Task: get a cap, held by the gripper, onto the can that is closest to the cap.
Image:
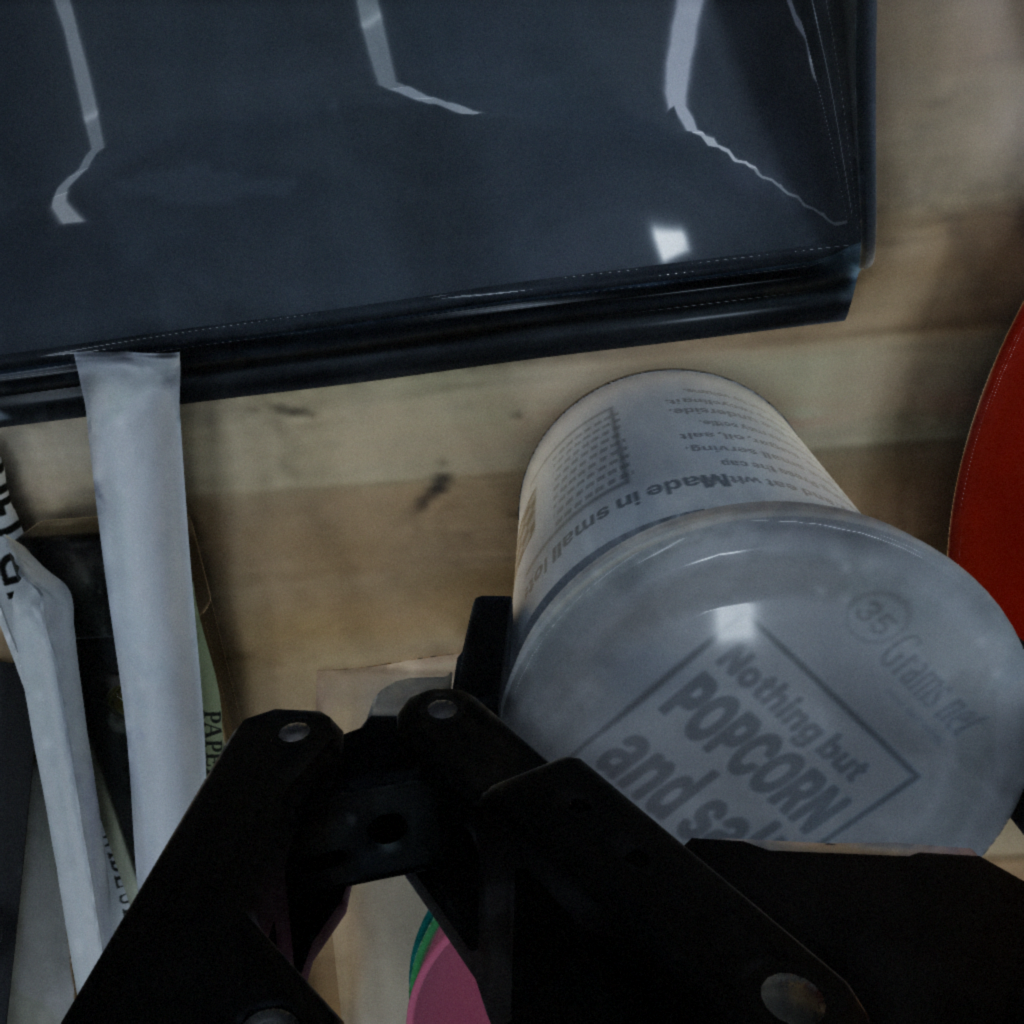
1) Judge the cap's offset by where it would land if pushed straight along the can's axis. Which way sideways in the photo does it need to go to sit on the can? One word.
left
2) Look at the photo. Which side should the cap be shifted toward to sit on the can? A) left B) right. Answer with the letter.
A
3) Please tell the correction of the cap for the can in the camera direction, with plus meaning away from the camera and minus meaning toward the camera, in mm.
+3.2 mm
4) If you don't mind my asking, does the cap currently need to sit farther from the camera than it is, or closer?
farther
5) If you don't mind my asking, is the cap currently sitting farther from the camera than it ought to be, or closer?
closer
